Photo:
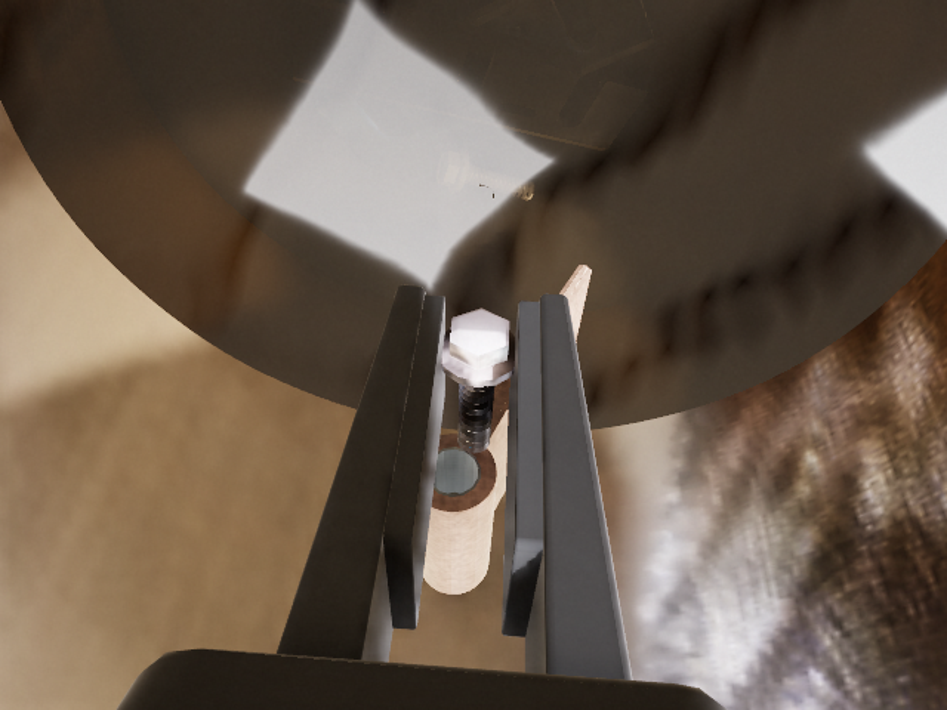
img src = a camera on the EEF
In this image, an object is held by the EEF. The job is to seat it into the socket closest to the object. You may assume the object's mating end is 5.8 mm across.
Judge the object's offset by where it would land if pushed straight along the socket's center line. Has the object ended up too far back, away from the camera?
Yes
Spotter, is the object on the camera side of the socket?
No
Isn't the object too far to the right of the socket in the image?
Yes
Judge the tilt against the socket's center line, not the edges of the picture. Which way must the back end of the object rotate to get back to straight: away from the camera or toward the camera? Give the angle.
Toward the camera, 5°
